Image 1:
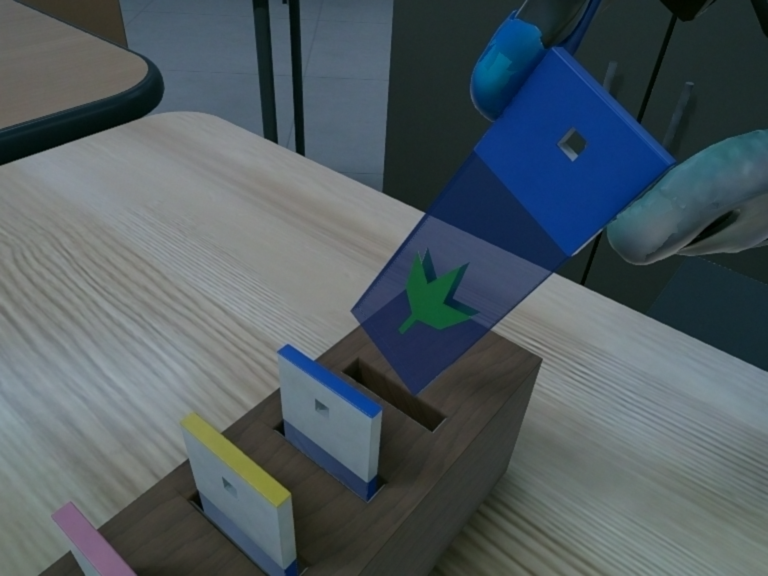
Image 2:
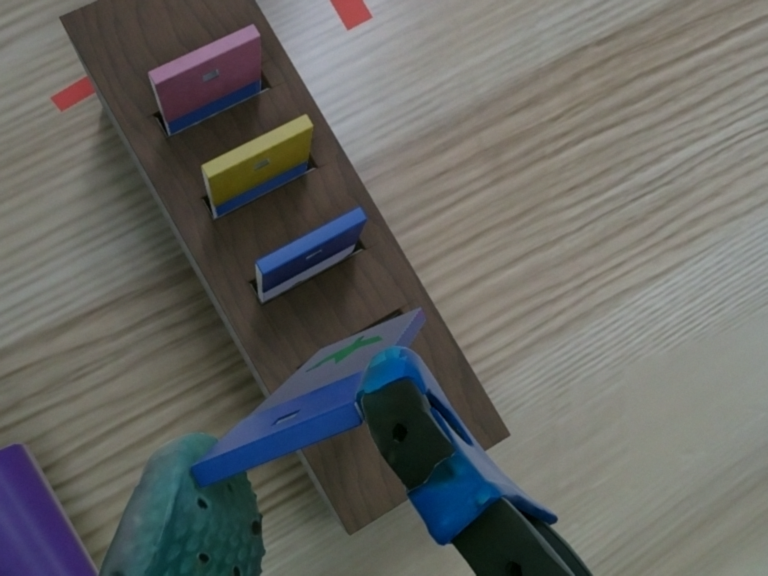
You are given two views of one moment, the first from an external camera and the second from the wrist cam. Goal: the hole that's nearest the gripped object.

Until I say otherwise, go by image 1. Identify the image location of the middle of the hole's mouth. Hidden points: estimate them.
(393, 393)
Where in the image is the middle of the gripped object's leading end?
(385, 350)
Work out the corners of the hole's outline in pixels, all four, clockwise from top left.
(342, 371), (359, 358), (448, 415), (433, 432)
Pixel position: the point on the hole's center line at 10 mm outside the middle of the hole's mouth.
(396, 366)
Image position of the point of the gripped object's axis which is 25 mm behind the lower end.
(439, 291)
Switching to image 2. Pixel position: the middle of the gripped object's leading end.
(372, 334)
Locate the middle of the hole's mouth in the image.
(355, 350)
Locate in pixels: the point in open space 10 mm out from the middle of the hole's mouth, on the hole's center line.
(359, 345)
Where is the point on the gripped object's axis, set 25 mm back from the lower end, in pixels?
(350, 360)
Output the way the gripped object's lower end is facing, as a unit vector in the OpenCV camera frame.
[0.17, -0.15, 0.97]
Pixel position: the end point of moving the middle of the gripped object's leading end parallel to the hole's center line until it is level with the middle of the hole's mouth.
(366, 341)
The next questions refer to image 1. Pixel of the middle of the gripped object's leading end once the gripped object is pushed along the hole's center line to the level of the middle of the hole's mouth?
(382, 387)
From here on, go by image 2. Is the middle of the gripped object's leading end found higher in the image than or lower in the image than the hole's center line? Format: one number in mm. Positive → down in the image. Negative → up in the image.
-2.2
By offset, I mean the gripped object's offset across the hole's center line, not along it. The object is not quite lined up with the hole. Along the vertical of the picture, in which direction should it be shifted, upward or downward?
Downward
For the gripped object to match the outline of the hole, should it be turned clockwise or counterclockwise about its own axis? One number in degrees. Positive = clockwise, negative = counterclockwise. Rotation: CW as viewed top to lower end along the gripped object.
-6.2
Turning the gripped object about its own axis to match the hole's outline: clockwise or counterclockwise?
counterclockwise
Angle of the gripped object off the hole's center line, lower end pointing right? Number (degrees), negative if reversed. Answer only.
17.0
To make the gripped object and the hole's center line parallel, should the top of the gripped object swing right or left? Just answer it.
right
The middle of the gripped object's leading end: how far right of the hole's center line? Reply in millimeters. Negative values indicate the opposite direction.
2.6
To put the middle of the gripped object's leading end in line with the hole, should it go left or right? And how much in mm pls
2.6 mm left
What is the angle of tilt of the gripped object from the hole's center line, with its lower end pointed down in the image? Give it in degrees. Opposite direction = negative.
-19.2
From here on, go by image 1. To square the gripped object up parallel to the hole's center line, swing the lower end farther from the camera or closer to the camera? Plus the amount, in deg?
8.2 degrees closer
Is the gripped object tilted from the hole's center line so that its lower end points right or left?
left
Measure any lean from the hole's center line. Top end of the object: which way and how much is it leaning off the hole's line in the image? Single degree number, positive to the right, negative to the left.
24.9°
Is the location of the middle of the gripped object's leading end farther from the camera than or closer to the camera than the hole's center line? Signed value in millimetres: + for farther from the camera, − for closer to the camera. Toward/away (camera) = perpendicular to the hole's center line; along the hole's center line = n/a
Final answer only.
1.4
